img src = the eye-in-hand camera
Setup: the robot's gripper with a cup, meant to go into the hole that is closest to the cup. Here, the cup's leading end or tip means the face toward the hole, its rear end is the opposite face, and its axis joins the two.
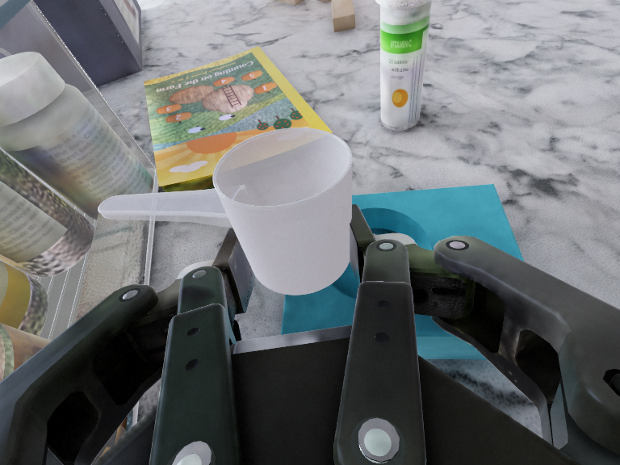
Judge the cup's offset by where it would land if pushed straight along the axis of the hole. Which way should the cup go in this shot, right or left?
It should go right.

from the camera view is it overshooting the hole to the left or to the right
to the left

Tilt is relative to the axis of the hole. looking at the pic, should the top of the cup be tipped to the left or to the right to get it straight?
left

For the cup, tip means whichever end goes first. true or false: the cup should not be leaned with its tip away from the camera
false

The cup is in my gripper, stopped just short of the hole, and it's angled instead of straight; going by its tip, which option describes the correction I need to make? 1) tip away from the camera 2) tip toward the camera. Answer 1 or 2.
1

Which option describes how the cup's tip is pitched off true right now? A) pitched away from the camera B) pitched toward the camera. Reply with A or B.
B
